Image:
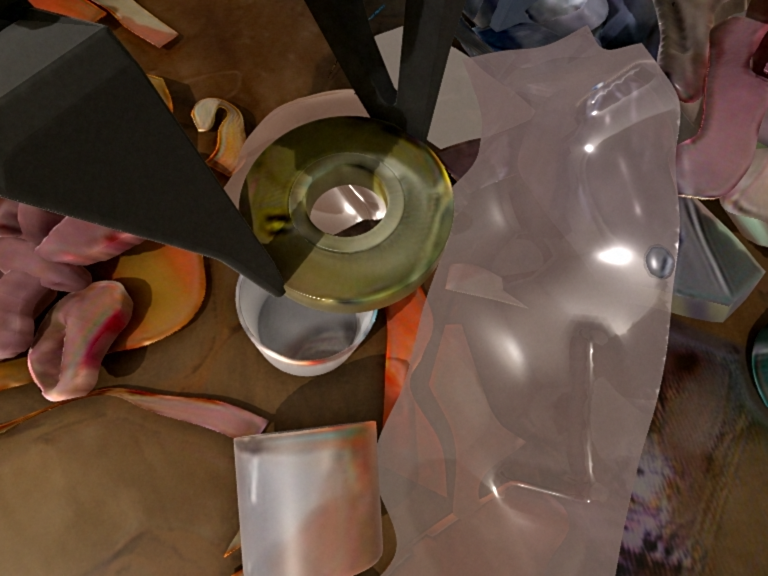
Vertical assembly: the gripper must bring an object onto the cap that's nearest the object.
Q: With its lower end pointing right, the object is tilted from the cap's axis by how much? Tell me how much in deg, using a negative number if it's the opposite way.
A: 9
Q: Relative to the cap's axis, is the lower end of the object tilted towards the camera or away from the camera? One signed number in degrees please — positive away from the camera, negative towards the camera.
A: -1
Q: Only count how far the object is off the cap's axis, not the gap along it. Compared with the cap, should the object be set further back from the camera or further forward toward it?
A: Further forward
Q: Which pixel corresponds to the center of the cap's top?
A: (309, 293)
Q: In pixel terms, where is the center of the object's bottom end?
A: (348, 218)
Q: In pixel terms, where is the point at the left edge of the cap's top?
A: (235, 284)
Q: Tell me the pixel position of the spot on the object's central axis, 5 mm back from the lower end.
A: (347, 209)
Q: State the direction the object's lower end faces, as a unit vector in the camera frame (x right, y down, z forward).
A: [-0.01, 0.36, 0.93]
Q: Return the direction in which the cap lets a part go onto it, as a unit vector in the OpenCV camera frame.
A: [-0.16, 0.33, 0.93]
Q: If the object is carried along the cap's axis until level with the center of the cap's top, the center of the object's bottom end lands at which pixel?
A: (343, 244)
